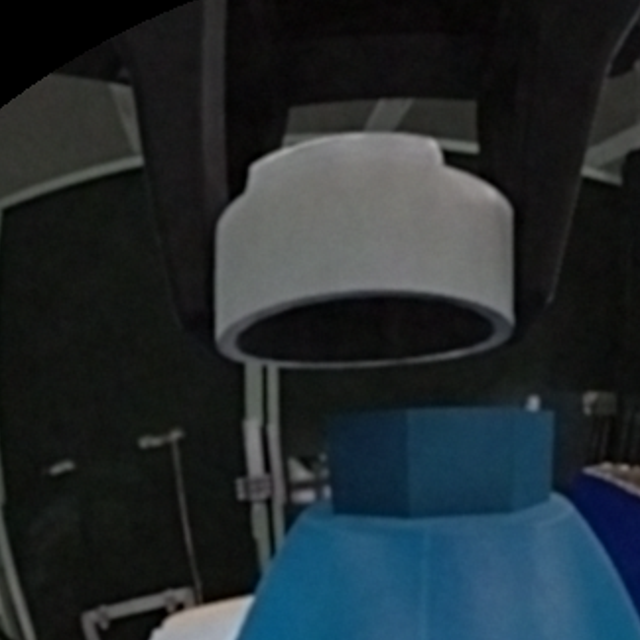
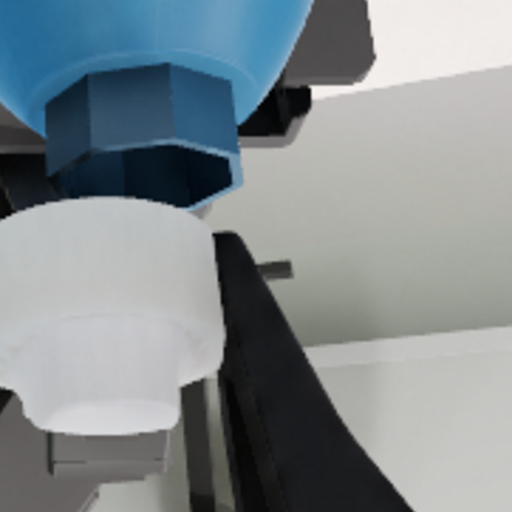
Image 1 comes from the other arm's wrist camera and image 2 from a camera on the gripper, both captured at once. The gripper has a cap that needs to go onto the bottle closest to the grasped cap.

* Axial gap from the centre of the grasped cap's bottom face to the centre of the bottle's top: 8.8 mm
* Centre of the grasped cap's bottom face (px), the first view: (365, 337)
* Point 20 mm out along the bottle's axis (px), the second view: (158, 332)
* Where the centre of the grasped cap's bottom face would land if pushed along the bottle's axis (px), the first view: (367, 413)
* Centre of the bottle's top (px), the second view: (146, 181)
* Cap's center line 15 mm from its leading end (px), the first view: (365, 222)
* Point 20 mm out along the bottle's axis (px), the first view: (432, 249)
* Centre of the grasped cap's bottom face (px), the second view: (94, 254)
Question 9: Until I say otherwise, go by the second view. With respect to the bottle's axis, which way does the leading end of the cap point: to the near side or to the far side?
Far side
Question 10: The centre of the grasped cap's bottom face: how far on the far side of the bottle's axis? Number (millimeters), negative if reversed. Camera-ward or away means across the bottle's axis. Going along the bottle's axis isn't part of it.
2.3
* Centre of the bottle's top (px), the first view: (434, 410)
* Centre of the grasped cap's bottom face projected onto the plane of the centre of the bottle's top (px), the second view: (91, 191)
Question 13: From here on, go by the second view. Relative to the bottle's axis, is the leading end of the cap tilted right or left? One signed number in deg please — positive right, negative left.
0
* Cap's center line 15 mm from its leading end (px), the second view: (100, 367)
